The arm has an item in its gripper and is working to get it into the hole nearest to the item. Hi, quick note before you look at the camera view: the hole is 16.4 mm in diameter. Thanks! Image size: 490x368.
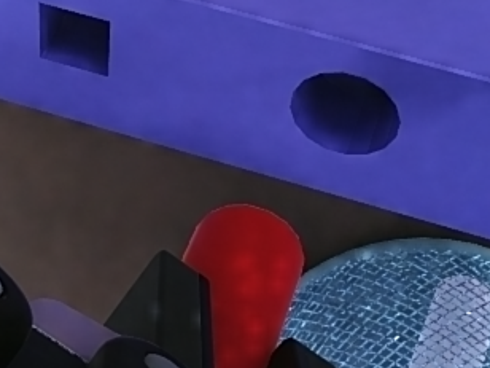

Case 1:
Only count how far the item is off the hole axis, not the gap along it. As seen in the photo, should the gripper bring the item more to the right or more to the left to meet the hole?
It should bring it more to the right.
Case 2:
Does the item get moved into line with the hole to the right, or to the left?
right
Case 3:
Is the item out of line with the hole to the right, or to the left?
left
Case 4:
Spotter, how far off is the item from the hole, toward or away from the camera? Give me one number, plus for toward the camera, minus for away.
+1.5 mm
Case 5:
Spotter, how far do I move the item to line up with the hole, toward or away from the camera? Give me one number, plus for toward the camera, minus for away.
-1.5 mm
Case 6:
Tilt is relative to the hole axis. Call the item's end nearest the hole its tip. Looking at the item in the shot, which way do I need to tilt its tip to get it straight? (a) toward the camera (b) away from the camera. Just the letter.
a
